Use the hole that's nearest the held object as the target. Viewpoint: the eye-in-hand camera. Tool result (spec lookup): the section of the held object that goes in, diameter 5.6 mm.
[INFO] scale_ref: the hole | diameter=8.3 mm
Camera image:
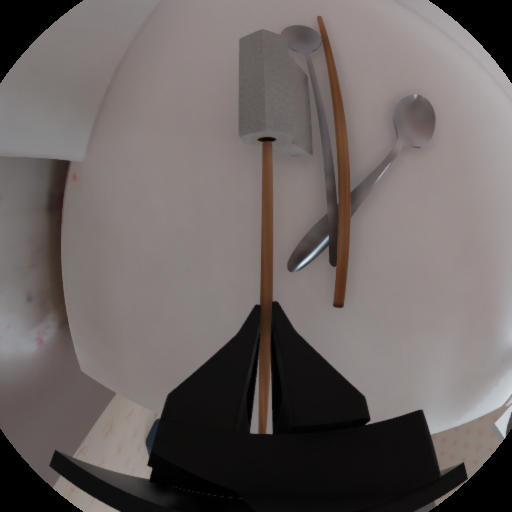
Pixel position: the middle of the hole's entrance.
[266, 139]

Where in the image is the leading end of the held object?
[267, 142]

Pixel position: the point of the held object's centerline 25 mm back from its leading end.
[267, 194]

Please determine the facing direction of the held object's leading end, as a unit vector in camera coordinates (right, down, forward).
[0.00, -0.96, -0.29]

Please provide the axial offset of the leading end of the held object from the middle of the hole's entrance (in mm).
1.7 mm

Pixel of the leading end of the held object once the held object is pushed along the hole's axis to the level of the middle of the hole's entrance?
[267, 138]

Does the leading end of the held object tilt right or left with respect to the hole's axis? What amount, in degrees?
Right, 0.7°

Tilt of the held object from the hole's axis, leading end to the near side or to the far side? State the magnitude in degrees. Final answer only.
Near side, 1.9°

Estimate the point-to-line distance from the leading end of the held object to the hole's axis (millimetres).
1.6 mm
